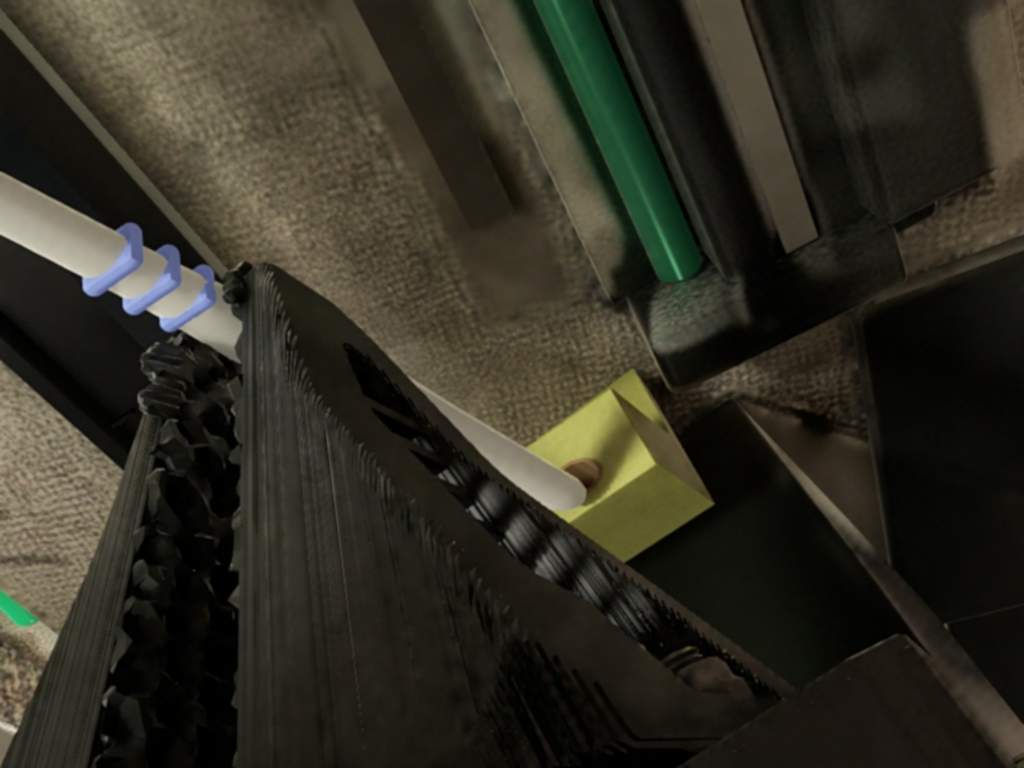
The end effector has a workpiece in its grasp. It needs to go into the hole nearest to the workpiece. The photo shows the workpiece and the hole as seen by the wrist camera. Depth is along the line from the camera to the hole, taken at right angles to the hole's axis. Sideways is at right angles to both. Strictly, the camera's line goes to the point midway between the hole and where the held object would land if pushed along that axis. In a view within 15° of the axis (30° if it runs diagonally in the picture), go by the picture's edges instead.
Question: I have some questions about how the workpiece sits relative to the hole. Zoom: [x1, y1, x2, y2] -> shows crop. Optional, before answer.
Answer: [470, 420, 630, 580]
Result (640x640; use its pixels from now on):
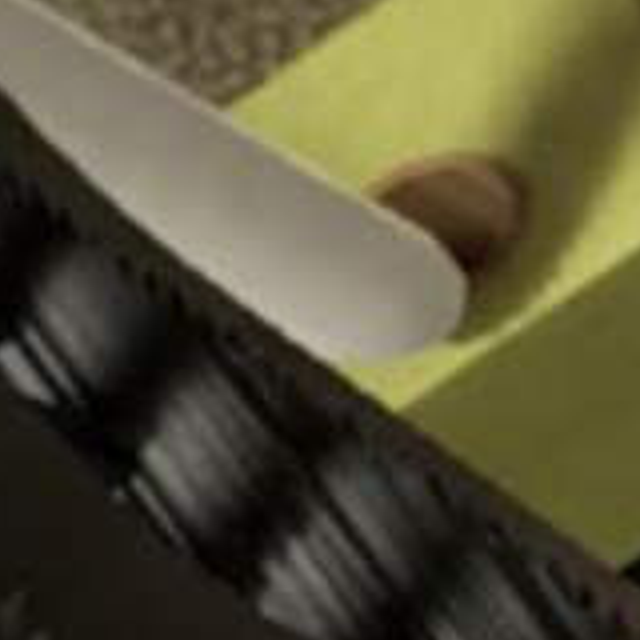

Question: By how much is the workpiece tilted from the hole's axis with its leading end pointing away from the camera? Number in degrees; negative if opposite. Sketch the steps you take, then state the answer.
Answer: If it were straight, the workpiece would be seen about 27° from end-on
It's seen about 28° from end-on
Its rear end leans 28 - 27 = 1° away from the camera, so its leading end points toward the camera
=> -1

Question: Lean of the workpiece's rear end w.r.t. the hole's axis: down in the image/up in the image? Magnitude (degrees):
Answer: up, 1°

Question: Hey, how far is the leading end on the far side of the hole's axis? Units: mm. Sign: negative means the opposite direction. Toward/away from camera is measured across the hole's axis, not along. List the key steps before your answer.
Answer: Leading end at (426, 325), hole at (424, 235)
Gap along the axis ≈ 2.6 mm
Pushed straight in, it lands at (445, 335)
Its miss has a component of 63.3 px toward the camera
Scale that way ≈ 16.21 px/mm
Offset = 63.3 / 16.21 = 3.9 mm
=> -3.9

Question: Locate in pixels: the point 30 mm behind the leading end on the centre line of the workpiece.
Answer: (159, 189)

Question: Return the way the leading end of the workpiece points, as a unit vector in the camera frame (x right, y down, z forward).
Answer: [0.48, 0.33, 0.81]

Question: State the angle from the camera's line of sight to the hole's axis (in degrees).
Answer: 28°

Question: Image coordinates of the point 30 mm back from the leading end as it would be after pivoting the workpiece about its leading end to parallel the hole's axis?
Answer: (164, 201)
